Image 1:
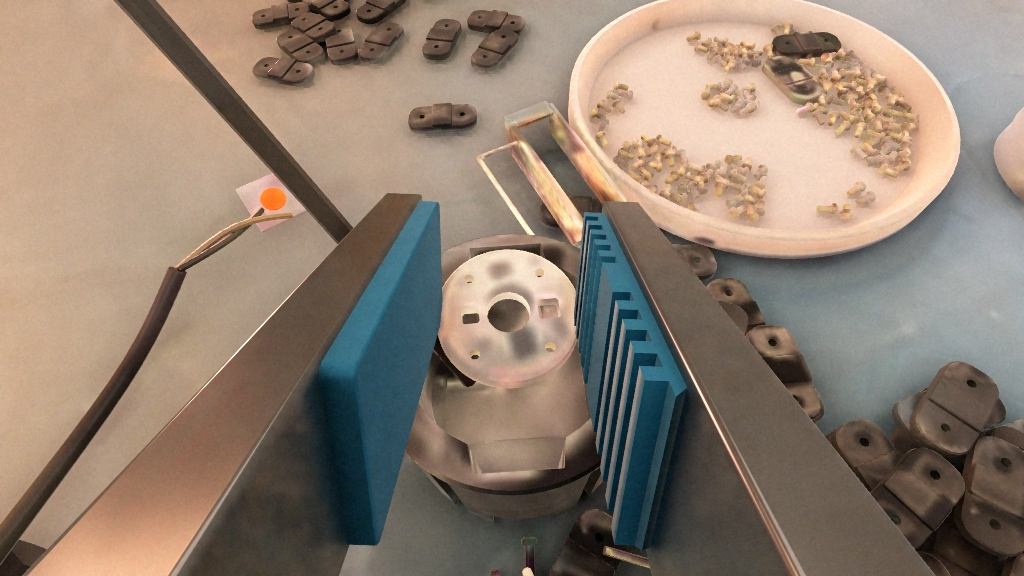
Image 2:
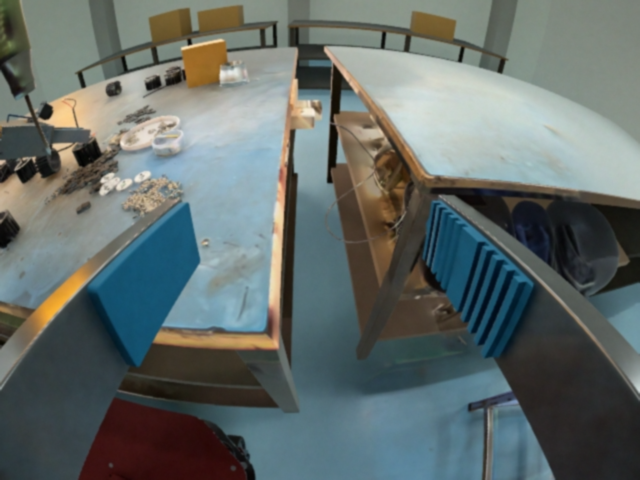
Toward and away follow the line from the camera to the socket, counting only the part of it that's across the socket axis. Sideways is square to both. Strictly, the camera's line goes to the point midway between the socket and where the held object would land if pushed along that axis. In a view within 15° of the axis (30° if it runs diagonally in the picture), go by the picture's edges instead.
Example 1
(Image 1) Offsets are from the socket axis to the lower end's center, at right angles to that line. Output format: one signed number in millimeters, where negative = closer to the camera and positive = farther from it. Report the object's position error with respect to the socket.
4.1
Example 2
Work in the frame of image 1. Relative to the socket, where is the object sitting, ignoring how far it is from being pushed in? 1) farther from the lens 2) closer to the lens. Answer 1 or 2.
1
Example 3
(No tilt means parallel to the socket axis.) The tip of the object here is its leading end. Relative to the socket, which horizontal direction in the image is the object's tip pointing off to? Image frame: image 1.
Left
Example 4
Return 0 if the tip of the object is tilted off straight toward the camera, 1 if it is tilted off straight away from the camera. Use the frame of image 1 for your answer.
1
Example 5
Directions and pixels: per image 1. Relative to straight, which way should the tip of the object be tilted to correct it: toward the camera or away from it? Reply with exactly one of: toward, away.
toward
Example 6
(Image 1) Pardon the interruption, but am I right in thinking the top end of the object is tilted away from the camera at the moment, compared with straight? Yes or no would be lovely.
No
